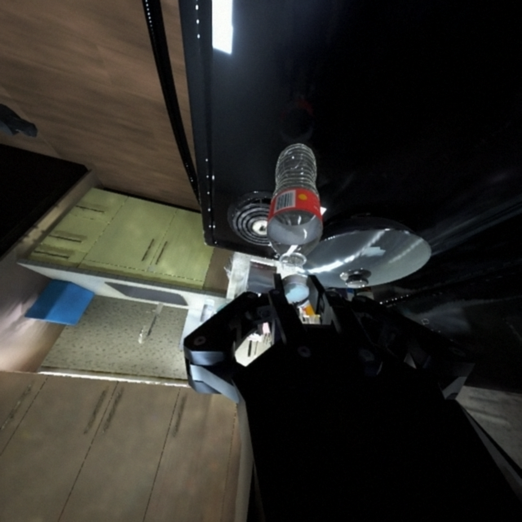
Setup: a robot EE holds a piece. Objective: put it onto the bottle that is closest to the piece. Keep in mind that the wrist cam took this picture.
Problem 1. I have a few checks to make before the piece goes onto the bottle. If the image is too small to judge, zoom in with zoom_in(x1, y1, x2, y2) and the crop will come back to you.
zoom_in(240, 230, 340, 330)
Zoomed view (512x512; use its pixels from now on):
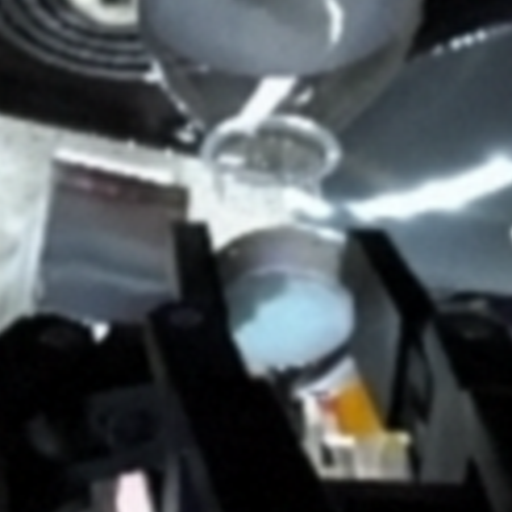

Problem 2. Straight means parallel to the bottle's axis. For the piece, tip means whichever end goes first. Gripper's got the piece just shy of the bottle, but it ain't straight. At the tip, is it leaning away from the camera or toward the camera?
Away

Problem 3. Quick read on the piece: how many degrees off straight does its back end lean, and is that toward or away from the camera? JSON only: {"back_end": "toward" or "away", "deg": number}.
{"back_end": "toward", "deg": 20.9}

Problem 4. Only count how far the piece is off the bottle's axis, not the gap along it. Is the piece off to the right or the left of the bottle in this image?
The right

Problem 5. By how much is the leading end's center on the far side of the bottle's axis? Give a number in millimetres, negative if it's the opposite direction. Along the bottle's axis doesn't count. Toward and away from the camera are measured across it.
-2.5

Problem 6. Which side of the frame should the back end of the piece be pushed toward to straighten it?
Left
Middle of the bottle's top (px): [267, 197]
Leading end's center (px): [274, 277]
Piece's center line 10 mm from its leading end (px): [281, 318]
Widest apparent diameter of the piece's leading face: 149 px
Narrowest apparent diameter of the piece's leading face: 99 px
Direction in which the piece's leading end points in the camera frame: [0.02, -0.63, 0.78]
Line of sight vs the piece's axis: 47.5 degrees
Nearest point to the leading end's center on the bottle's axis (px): [265, 282]
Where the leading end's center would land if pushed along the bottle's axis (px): [275, 191]
